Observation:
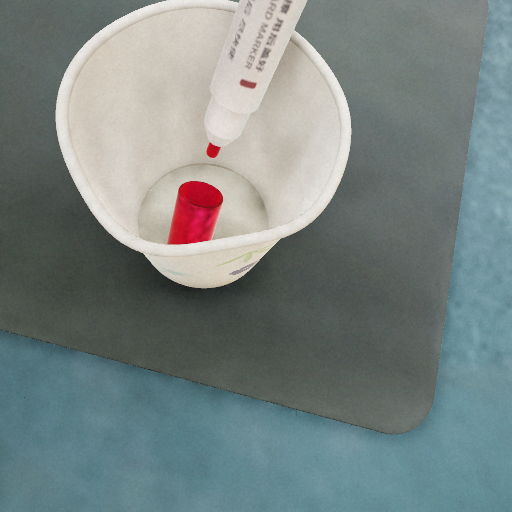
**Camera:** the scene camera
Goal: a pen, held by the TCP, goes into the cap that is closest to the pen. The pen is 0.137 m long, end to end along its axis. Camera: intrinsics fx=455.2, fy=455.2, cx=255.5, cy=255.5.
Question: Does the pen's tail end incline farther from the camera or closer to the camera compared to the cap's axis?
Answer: closer

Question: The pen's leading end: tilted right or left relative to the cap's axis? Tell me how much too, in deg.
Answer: 6° left
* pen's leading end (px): (210, 155)
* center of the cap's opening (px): (201, 193)
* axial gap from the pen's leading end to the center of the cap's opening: 15.1 mm
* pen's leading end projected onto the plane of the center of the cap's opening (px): (201, 193)
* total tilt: 15°
